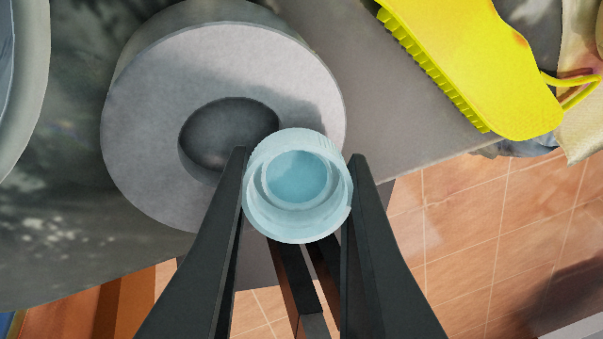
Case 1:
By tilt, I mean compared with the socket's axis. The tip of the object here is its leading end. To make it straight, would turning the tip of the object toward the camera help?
Yes
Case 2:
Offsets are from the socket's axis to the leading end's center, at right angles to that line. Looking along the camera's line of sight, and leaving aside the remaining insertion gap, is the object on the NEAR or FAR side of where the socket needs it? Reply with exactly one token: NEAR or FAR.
FAR
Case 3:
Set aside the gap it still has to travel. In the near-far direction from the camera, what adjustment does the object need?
Move it nearer the camera.
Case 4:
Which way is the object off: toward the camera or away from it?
Away from the camera, 12.9 mm.
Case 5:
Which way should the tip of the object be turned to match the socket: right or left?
Left
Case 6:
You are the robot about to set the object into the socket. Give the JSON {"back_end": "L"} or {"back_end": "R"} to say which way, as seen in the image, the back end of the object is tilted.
{"back_end": "L"}
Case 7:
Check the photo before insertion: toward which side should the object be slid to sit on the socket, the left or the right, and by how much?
The left, 15.4 mm
